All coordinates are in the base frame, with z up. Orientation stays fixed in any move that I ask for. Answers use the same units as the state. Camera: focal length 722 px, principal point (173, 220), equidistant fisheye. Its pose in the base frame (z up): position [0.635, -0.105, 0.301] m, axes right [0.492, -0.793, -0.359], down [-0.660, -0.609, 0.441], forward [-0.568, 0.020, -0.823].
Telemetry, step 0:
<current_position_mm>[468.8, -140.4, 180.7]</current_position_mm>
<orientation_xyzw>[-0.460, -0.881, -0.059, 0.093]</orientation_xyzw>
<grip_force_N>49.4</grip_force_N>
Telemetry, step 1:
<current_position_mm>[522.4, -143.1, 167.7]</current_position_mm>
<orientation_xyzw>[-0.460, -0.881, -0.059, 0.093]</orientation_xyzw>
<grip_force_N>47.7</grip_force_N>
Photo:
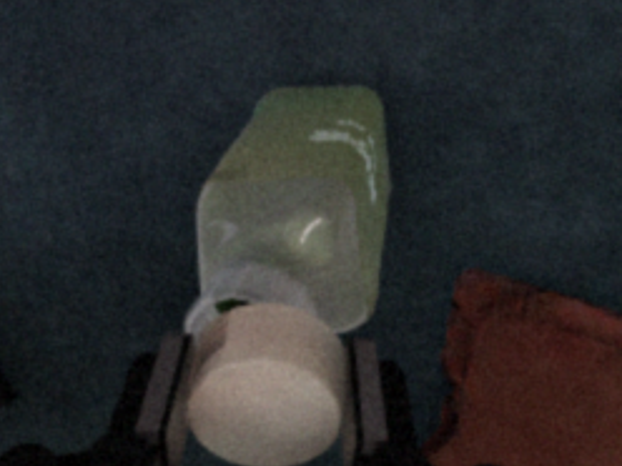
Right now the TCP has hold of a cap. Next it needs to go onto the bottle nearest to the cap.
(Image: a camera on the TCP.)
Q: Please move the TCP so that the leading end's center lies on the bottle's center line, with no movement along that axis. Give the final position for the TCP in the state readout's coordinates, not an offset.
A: [518.2, -136.2, 167.7]
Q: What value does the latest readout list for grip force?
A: 47.7 N
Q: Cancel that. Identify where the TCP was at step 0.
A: [468.8, -140.4, 180.7]
